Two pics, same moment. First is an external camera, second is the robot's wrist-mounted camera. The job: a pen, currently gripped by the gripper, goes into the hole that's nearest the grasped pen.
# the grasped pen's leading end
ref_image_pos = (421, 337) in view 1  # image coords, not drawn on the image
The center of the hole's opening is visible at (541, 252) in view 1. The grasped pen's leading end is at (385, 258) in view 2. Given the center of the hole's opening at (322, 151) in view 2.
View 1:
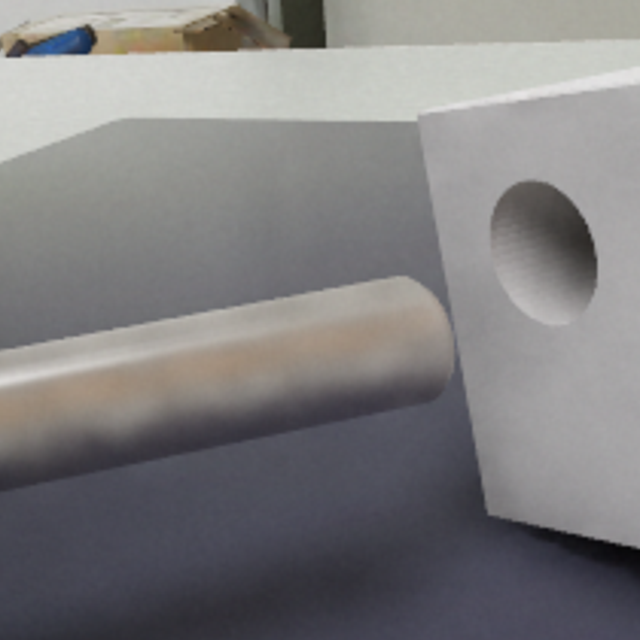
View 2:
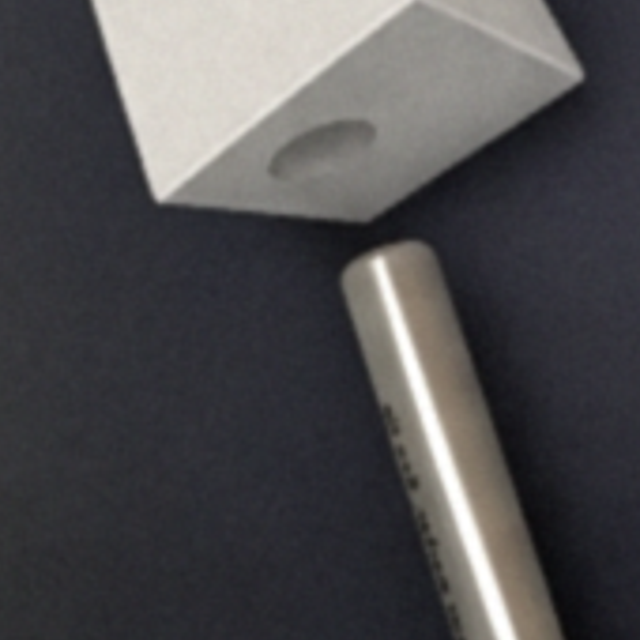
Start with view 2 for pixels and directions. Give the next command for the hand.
Tilt the pen's back end 5° to the right, pivoting on its leading end. Move the pen 1.8 mm to the left and 4.4 mm toward the viewer. Then guide it straight in.
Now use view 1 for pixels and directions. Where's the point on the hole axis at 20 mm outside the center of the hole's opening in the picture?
(346, 300)
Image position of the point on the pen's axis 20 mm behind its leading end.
(205, 380)
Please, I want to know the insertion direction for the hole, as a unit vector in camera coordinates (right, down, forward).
[0.93, -0.19, 0.33]
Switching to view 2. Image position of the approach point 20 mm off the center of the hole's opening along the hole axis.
(390, 314)
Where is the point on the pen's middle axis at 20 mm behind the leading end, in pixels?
(441, 431)
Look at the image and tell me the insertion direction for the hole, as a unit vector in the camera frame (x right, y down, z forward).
[-0.37, -0.88, 0.28]
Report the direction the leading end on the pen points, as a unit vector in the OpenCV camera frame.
[-0.30, -0.91, 0.28]
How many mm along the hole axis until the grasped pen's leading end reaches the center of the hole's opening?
13.0 mm
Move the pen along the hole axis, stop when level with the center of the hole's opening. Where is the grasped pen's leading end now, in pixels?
(343, 159)
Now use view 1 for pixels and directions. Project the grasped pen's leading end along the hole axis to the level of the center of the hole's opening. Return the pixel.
(544, 305)
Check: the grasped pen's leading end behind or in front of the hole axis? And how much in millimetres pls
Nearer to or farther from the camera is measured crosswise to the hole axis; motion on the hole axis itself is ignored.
1.6 mm behind
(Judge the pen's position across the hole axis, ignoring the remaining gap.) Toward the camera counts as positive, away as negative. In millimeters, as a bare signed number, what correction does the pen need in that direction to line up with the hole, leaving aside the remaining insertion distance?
1.6
